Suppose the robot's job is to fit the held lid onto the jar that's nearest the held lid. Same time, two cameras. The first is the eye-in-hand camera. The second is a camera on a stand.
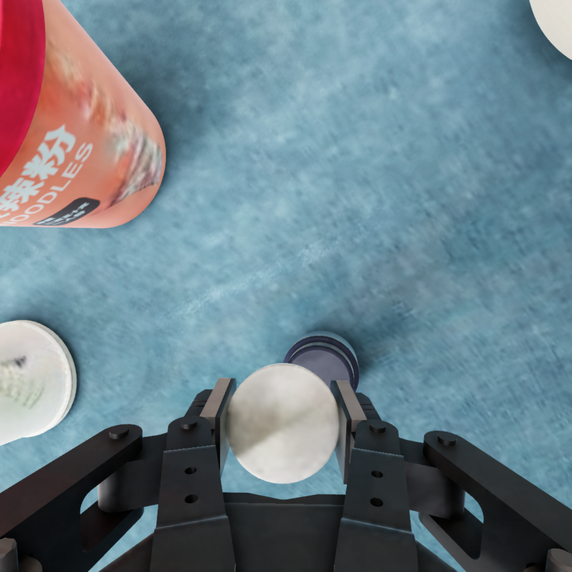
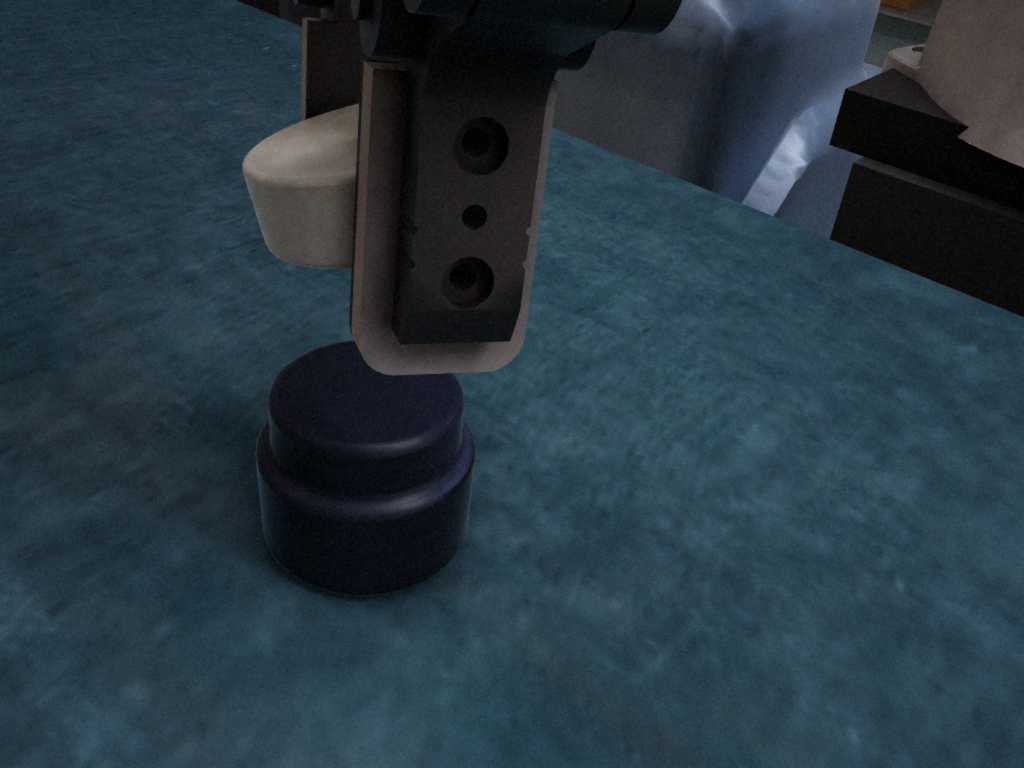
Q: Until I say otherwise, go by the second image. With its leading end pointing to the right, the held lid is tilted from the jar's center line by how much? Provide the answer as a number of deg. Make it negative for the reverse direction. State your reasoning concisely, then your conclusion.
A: Leading end at (401, 212)
10 mm back along its center line: (385, 146)
If it were straight, that would be at (403, 147)
The difference has a component of 17.5 px to the left
At about 7.14 px/mm, that's 17.5 / 7.14 = 2.5 mm
Its tail end leans asin(2.5 / 10) = 14° that way, so its leading end points to the right
=> 14

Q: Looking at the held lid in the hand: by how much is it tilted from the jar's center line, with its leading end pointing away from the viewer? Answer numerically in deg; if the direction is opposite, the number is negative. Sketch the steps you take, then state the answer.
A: If it were straight, the held lid would be seen about 64° from end-on
It's seen about 71° from end-on
Its tail end leans 71 - 64 = 7° away from the viewer, so its leading end points toward the viewer
=> -7

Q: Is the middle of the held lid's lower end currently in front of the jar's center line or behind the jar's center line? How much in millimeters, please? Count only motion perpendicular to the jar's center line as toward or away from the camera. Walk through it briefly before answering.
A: The second image: leading end at (401, 212), jar at (367, 388)
The first image: leading end at (283, 416), jar at (317, 381)
Let g be the gap along the axis, d the offset away from the second image's camera, and s the offset to the right in the second image
s ≈ 5.1 mm
In the second image it looks 25.8 mm out along the axis: 0.81 g + 0.59 d - 0.01 s = 25.8
In the first image it looks -9.4 mm across the axis (right is positive): 1.0 d = -9.4
Solving: g = 38.8 mm, d = -9.4 mm
=> In front, 9.4 mm
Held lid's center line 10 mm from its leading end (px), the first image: (283, 421)
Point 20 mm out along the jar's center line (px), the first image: (314, 395)
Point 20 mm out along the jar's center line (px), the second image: (367, 290)
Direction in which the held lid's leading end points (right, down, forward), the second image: [0.17, 0.85, 0.50]
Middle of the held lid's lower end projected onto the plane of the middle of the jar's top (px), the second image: (396, 421)
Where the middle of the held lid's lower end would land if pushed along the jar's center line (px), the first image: (296, 385)
